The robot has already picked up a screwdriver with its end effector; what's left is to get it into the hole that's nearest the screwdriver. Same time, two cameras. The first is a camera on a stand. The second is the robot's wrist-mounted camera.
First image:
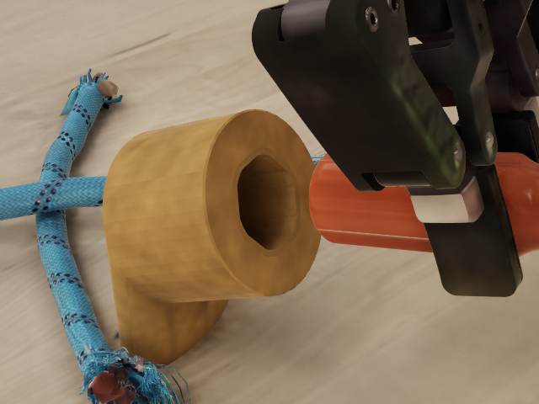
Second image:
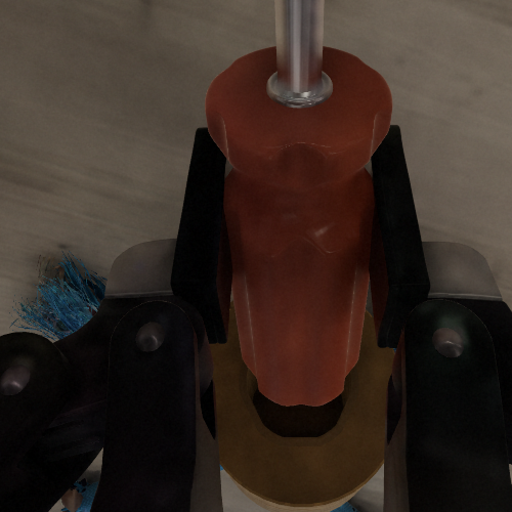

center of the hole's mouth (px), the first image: (268, 201)
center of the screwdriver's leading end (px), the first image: (327, 194)
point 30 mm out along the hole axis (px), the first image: (344, 191)
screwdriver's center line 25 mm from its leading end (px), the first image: (400, 199)
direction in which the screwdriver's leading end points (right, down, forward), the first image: [-0.84, -0.06, 0.54]
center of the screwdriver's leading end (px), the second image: (300, 355)
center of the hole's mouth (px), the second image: (298, 379)
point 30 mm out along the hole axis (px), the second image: (300, 348)
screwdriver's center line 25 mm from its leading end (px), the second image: (299, 301)
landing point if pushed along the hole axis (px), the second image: (299, 379)
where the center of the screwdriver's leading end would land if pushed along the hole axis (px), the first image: (268, 202)

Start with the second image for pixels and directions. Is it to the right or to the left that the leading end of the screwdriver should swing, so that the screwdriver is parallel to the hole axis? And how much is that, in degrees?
0.5° left

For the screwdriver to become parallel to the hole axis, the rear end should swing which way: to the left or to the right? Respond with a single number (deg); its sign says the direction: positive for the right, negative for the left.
0.5

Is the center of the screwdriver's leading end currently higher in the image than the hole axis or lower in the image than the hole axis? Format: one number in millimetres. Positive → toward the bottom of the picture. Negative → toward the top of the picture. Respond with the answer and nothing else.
-0.1

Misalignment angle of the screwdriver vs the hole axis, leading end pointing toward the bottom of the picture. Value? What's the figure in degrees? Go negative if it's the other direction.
11.4

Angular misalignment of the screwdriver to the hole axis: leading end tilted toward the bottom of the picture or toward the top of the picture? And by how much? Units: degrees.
11.4° down

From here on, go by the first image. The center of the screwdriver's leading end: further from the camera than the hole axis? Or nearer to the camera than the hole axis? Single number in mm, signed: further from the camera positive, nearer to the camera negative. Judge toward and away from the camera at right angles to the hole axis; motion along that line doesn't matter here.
0.0

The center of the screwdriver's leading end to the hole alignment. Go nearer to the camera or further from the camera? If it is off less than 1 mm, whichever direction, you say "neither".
neither
